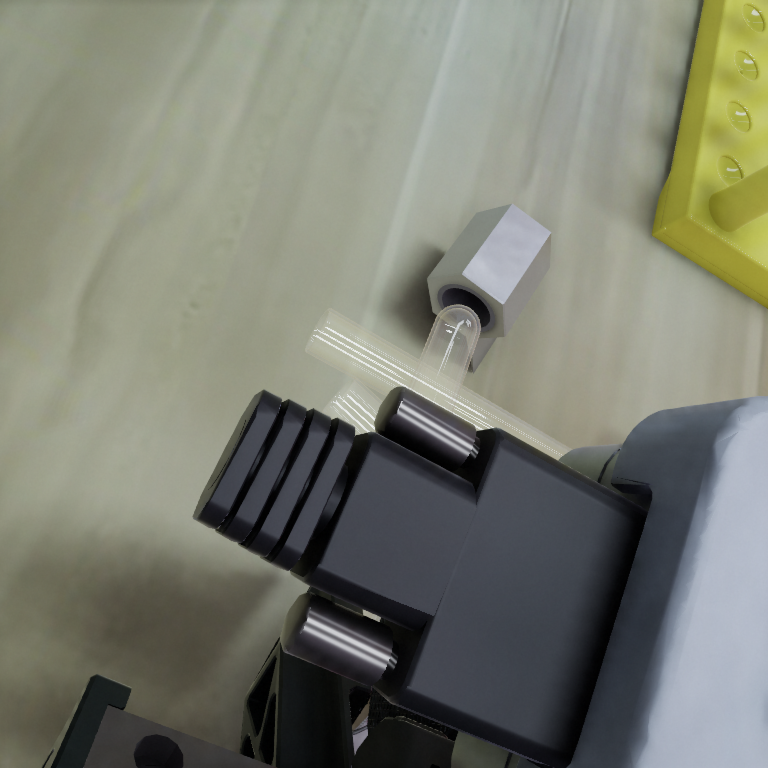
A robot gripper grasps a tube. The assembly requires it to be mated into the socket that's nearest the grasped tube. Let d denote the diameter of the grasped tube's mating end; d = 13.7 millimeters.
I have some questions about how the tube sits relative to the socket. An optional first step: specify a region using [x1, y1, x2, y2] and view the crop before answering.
[360, 230, 520, 390]
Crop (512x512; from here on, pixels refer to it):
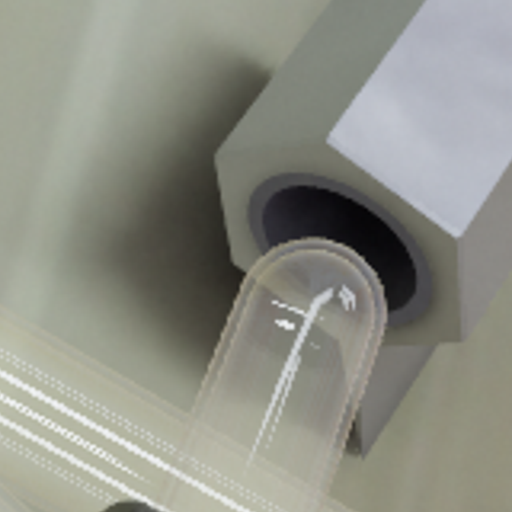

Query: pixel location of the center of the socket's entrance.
(338, 251)

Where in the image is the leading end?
(333, 252)

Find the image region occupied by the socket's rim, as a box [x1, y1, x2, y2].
[262, 185, 416, 313]

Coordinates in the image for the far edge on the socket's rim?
(310, 290)

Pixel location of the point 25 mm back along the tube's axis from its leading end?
(246, 485)

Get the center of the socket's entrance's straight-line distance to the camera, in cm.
19.9 cm

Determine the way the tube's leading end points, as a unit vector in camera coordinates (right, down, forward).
[0.35, -0.86, 0.38]

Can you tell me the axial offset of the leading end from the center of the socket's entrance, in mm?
1 mm

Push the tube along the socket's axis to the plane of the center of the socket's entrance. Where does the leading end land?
(339, 244)

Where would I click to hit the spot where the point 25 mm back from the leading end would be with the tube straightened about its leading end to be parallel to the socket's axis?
(196, 450)

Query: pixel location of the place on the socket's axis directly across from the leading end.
(332, 259)

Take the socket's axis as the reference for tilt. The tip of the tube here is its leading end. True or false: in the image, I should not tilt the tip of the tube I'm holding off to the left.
True

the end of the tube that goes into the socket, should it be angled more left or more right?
right

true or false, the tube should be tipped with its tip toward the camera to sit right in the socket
false
